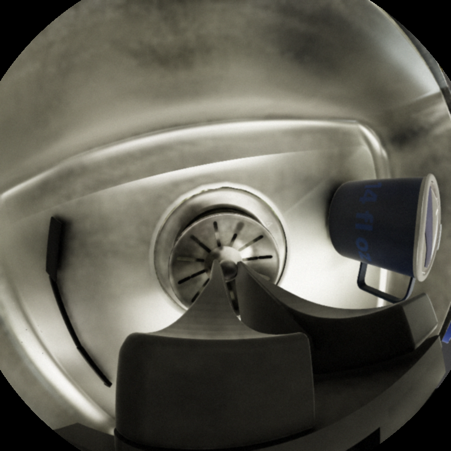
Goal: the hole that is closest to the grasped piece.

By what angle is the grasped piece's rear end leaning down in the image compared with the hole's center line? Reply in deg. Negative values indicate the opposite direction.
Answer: +4
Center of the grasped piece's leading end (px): [223, 263]
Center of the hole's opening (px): [226, 259]
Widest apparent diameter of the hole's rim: 141 px
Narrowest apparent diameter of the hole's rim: 132 px
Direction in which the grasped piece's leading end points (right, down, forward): [-0.17, -0.14, 0.98]
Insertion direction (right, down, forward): [-0.25, -0.08, 0.96]
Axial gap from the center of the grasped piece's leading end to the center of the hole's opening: 5.4 mm
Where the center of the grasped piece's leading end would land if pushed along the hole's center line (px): [221, 262]
